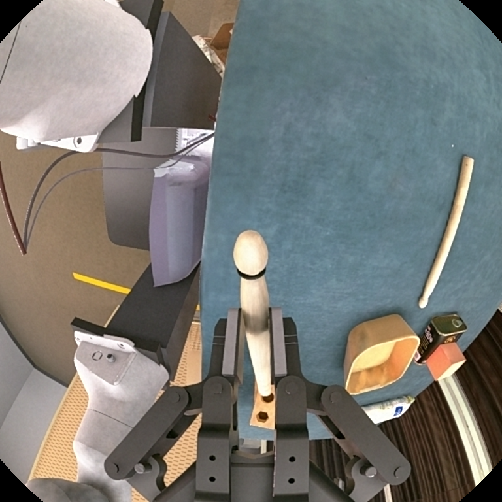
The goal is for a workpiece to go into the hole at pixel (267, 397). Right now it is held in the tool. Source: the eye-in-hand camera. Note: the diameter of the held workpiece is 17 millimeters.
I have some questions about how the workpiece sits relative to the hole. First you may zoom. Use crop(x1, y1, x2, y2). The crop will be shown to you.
crop(220, 320, 320, 420)
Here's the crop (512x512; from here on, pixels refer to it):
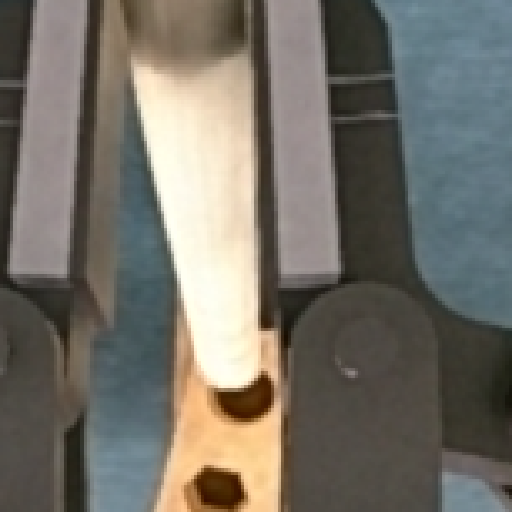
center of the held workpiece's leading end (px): [229, 355]
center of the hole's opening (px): [241, 394]
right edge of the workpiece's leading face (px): [265, 354]
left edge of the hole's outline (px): [206, 395]
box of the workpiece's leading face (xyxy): [194, 323, 265, 388]
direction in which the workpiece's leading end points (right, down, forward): [0.08, 0.75, 0.65]
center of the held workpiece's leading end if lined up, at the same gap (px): [237, 396]
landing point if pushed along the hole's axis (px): [234, 356]
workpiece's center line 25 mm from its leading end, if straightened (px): [224, 354]
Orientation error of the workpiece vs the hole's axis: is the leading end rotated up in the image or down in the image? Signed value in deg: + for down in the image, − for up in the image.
13
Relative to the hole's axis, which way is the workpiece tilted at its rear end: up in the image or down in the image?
up
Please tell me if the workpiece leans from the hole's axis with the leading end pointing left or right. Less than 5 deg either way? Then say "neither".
neither
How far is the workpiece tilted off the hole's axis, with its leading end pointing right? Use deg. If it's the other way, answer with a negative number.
-1
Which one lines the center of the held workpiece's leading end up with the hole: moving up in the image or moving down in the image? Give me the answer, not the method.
down
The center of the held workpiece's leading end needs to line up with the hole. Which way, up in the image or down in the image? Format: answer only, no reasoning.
down
